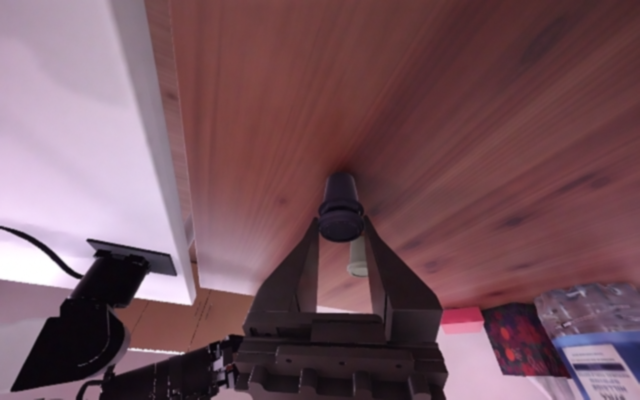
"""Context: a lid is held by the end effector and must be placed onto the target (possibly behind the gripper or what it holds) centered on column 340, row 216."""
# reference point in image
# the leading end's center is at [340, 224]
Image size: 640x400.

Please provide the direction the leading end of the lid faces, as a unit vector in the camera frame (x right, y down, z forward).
[0.05, -0.76, 0.65]
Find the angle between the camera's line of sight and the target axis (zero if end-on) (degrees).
55°
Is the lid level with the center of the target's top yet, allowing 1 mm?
no
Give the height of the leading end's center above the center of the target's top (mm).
5.7 mm
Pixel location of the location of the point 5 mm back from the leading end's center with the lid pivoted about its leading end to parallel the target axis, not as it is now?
[340, 230]
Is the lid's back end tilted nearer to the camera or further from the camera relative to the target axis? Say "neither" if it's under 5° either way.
neither
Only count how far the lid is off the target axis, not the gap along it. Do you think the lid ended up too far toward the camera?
No
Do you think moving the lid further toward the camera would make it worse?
No
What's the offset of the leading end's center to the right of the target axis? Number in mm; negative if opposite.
-0.3
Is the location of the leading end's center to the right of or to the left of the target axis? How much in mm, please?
left, 0.3 mm
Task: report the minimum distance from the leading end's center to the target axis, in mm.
2.3 mm
